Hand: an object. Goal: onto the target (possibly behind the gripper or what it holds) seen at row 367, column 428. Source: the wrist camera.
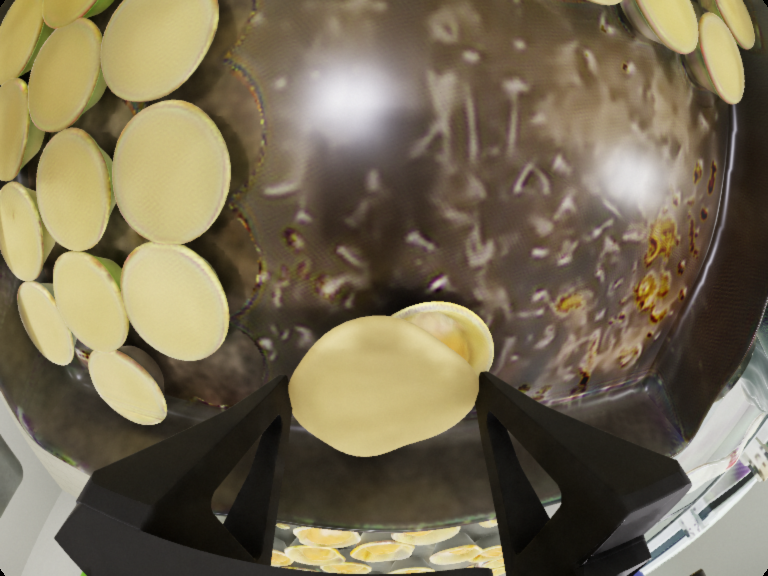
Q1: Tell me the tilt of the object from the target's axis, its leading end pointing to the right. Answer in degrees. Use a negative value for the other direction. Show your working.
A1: Leading end at (384, 388)
10 mm back along its center line: (384, 411)
If it were straight, that would be at (386, 408)
The difference has a component of 2.5 px to the left
At about 2.97 px/mm, that's 2.5 / 2.97 = 0.8 mm
Its tail end leans asin(0.8 / 10) = 5° that way, so its leading end points to the right
Answer: 5

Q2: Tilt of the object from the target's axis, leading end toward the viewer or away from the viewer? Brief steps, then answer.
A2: If it were straight, the object would be seen about 42° from end-on
It's seen about 53° from end-on
Its tail end leans 53 - 42 = 11° away from the viewer, so its leading end points toward the viewer
Answer: Toward

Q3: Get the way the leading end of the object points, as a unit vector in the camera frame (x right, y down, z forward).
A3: [-0.01, -0.58, 0.82]

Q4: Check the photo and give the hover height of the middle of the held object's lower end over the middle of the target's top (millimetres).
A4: 10.4
